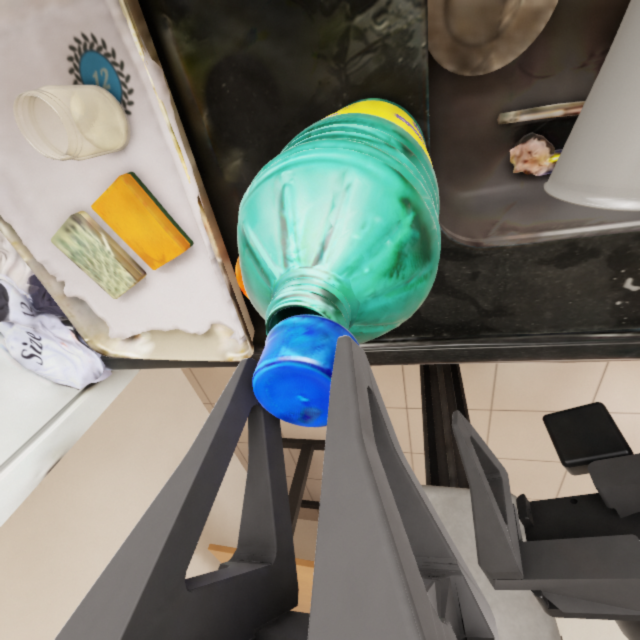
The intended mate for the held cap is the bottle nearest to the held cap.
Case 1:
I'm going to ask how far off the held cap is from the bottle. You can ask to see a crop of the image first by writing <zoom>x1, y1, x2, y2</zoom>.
<zoom>240, 290, 400, 450</zoom>
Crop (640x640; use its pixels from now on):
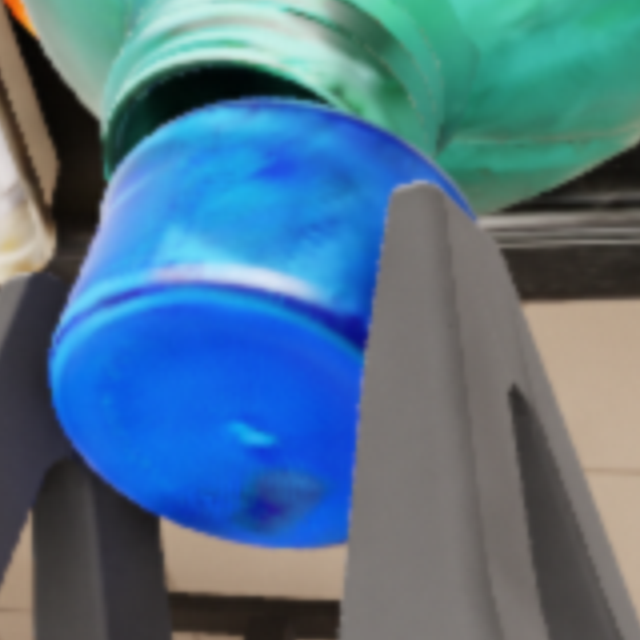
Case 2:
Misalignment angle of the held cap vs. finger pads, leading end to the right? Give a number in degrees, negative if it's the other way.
-0.2
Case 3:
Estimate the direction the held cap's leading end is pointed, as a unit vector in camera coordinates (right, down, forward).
[0.19, -0.59, 0.78]
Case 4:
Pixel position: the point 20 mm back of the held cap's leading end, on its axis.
[243, 427]
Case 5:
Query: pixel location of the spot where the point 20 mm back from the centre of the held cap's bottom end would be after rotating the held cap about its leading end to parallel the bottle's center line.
[239, 427]
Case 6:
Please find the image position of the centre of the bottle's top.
[247, 184]
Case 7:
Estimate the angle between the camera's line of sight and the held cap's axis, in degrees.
44.4 deg
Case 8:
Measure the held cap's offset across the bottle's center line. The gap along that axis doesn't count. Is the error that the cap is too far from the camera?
Yes
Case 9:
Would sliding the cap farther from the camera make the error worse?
Yes
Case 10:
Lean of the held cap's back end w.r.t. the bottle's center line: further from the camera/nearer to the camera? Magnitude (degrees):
Nearer, 0.4 deg
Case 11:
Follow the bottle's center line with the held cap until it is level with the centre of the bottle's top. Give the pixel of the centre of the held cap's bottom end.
[299, 239]
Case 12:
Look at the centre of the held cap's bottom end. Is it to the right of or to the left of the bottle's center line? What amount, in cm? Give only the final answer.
Right, 0.60 cm
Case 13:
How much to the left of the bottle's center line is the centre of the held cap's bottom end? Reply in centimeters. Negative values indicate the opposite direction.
-0.60
